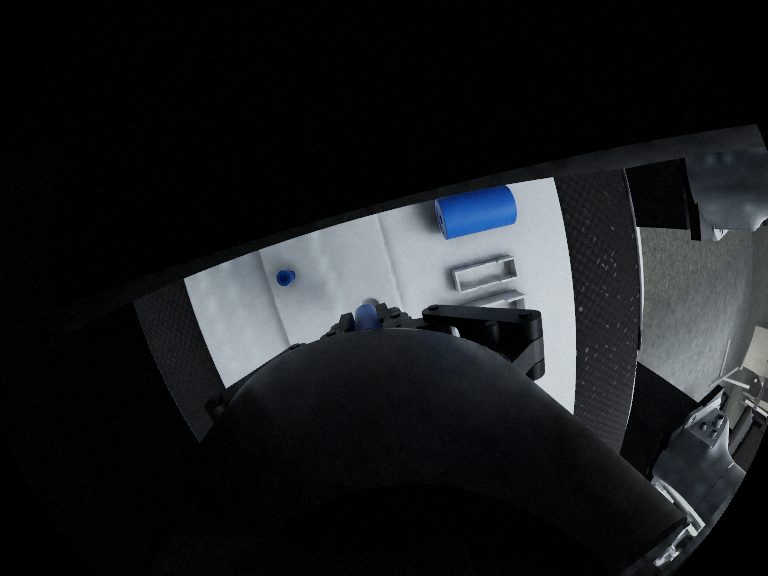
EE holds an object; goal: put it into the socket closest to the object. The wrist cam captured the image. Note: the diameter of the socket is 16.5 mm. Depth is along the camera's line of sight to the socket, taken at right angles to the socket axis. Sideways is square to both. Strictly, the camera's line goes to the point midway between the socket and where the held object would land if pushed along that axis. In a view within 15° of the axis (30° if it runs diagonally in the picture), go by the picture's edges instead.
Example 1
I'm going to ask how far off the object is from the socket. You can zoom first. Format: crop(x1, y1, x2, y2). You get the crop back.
crop(300, 250, 400, 350)
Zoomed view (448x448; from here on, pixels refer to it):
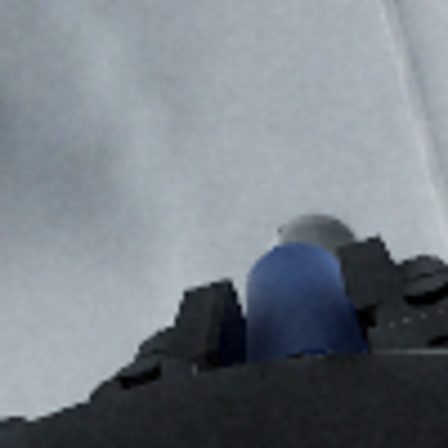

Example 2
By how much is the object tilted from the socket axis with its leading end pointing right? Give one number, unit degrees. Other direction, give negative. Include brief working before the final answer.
Leading end at (296, 291)
20 mm back along its center line: (303, 334)
If it were straight, that would be at (280, 332)
The difference has a component of 21.7 px right
At about 7.07 px/mm, that's 21.7 / 7.07 = 3.1 mm
Its tail end leans asin(3.1 / 20) = 9° that way, so its leading end points left
Answer: -9

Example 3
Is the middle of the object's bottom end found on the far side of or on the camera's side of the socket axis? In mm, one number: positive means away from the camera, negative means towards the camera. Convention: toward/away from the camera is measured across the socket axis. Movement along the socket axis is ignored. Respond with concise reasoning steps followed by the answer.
Leading end at (296, 291), socket at (315, 258)
Gap along the axis ≈ 33.4 mm
Pushed straight in, it lands at (317, 238)
Its miss has a component of 20.1 px towards the camera
Scale that way ≈ 5.26 px/mm
Offset = 20.1 / 5.26 = 3.8 mm
Answer: -3.8

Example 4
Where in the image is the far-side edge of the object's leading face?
(279, 337)

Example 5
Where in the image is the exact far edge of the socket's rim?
(299, 299)

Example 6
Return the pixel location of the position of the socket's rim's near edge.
(331, 216)

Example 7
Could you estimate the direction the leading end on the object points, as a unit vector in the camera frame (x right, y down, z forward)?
[-0.11, -0.21, 0.97]

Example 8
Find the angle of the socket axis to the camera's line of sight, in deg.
16

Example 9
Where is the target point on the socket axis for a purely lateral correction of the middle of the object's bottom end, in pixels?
(293, 314)
